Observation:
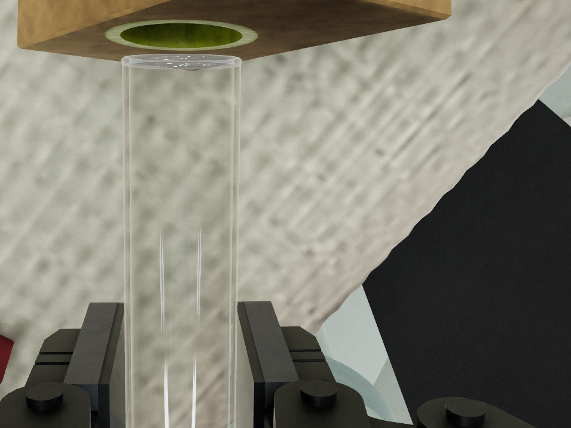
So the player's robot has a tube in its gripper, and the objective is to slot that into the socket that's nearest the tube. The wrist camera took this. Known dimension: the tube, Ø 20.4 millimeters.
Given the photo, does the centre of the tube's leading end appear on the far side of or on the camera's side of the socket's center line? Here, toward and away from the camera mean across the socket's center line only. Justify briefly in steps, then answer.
Leading end at (181, 57), socket at (181, 36)
Gap along the axis ≈ 4.4 mm
Pushed straight in, it lands at (181, 31)
Its miss has a component of 5.1 px towards the camera
Scale that way ≈ 1.2 px/mm
Offset = 5.1 / 1.2 = 4.2 mm
So: camera's side
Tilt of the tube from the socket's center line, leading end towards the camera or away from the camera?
towards
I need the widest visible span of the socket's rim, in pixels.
122 px
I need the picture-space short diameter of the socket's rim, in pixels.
25 px
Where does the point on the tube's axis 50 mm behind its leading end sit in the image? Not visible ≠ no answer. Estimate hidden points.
(181, 338)
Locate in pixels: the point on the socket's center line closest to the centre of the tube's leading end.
(181, 61)
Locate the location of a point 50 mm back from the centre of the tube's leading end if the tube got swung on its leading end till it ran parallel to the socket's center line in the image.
(180, 357)
